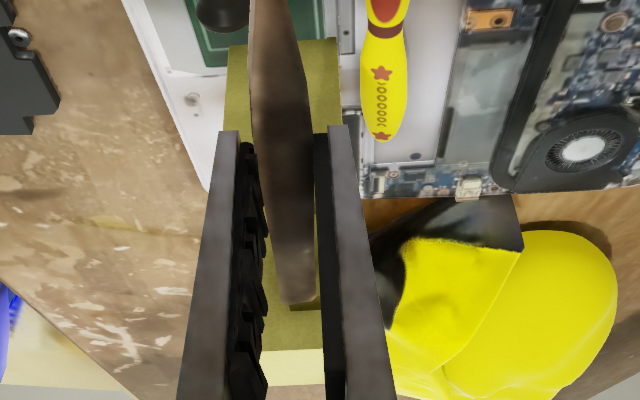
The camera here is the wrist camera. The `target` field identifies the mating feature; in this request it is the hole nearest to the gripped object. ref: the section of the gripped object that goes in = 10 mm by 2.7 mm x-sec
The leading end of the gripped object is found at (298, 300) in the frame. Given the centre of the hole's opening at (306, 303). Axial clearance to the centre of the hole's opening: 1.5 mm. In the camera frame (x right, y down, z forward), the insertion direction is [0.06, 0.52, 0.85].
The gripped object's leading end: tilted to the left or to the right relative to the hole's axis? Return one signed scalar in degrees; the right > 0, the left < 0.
-4

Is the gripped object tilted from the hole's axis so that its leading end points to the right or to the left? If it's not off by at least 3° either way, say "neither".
Left

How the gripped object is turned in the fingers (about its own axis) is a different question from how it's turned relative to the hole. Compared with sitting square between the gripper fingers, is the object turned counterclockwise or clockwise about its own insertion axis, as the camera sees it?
Counterclockwise

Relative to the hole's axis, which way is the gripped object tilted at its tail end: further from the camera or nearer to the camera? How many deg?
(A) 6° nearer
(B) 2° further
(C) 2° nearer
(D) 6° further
D

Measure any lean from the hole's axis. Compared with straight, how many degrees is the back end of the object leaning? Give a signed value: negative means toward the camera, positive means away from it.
+6°

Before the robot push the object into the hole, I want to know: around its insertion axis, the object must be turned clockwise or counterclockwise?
Clockwise

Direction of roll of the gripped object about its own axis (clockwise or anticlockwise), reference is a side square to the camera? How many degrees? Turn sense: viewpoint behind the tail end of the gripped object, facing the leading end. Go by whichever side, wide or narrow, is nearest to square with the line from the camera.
Anticlockwise, 4°

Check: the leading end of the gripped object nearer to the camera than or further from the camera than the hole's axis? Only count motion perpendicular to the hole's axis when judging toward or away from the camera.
Further

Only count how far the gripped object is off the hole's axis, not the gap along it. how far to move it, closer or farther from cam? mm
closer, 1 mm

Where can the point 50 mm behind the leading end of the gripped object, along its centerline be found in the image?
(287, 186)

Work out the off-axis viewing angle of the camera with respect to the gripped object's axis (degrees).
28°

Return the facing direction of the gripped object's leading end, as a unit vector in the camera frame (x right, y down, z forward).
[0.02, 0.62, 0.79]

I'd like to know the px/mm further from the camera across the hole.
3.4

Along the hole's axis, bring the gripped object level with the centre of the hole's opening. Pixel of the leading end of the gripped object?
(298, 301)

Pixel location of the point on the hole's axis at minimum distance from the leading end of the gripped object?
(306, 301)

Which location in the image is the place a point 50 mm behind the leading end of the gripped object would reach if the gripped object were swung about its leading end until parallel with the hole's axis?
(276, 210)
